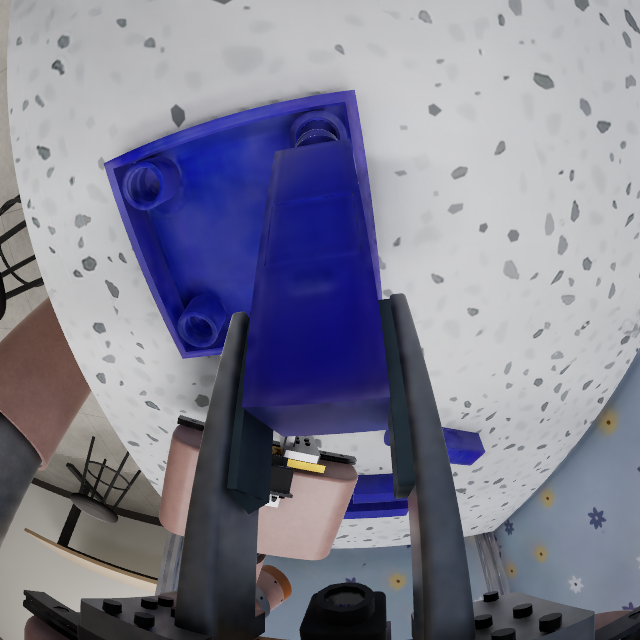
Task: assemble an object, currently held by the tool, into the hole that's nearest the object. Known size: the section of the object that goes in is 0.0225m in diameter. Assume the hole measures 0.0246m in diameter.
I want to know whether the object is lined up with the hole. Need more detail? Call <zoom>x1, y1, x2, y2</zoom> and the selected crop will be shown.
<zoom>180, 70, 400, 290</zoom>
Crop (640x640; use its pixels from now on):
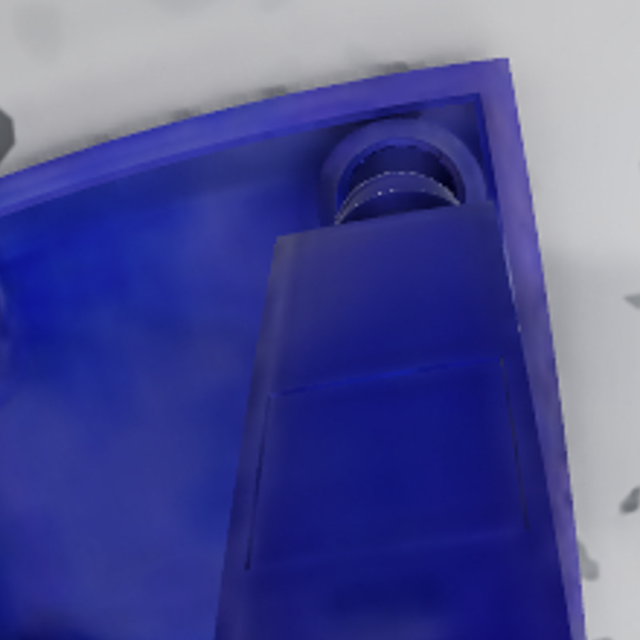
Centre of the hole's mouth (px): (400, 199)
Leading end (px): (400, 224)
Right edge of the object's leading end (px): (463, 223)
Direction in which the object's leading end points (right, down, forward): [-0.02, -0.85, 0.53]
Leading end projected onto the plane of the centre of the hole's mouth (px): (403, 217)

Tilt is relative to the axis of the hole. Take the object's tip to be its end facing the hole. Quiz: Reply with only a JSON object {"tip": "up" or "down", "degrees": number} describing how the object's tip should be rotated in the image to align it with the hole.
{"tip": "down", "degrees": 25}

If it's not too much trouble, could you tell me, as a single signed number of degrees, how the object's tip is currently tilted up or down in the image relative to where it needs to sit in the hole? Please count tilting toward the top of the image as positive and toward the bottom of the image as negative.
+25°

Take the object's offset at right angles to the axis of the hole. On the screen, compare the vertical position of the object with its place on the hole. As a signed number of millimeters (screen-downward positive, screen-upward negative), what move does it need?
-4 mm

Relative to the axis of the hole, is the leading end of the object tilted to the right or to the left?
Left

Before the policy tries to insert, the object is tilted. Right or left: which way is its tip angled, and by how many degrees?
Left, 2 degrees
